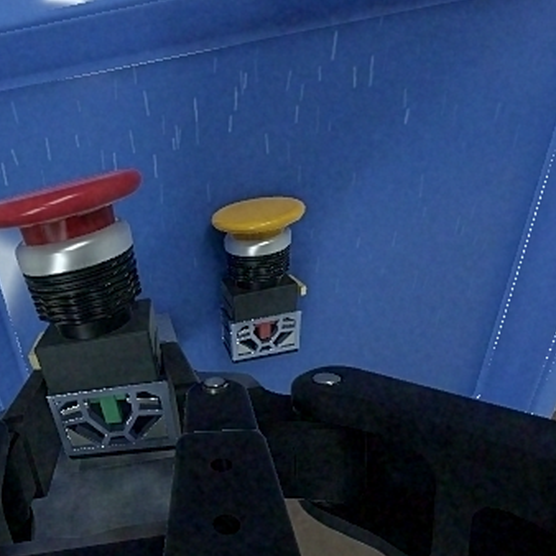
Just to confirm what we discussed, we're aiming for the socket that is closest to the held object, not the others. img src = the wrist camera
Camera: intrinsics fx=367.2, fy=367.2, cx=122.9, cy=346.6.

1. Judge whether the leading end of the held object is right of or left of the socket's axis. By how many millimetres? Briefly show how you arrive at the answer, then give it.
Leading end at [126, 432], socket at [121, 438]
Gap along the axis ≈ 0.5 mm
Pushed straight in, it lands at [127, 433]
Its miss has a component of 6.4 px right
Scale that way ≈ 3.03 px/mm
Offset = 6.4 / 3.03 = 2.1 mm
Answer: right, 2.1 mm
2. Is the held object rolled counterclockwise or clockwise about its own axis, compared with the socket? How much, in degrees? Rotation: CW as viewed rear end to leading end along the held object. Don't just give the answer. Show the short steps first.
Across its leading end, its midline runs from [76, 437] to [179, 426]
Matched to the socket, that would run from [76, 441] to [179, 422]
So it's rolled about 6° clockwise
Answer: clockwise, 6 degrees
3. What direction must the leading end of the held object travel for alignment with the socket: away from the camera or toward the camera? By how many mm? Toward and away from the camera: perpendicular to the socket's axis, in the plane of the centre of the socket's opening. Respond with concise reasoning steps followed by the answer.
Leading end at [126, 432], socket at [121, 438]
Gap along the axis ≈ 0.5 mm
Pushed straight in, it lands at [127, 433]
Its miss has a component of 3.3 px away from the camera
Scale that way ≈ 1.94 px/mm
Offset = 3.3 / 1.94 = 1.7 mm
Answer: toward, 1.7 mm
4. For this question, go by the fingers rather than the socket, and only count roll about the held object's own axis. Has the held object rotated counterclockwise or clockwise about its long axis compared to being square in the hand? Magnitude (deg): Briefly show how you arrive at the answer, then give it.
Across its leading end, its midline runs from [76, 437] to [179, 426]
Square in the fingers, that would run from [76, 442] to [178, 421]
So it's rolled about 8° clockwise
Answer: clockwise, 8 degrees
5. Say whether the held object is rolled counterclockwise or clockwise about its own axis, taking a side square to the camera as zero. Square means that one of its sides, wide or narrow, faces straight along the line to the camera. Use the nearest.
clockwise
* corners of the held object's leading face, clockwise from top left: [82, 417], [178, 405], [181, 450], [70, 461]
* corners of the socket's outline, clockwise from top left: [73, 424], [171, 407], [181, 455], [64, 474]
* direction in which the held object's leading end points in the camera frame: [0.22, 0.86, 0.45]
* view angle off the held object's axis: 50 degrees
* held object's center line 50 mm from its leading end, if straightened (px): [89, 289]
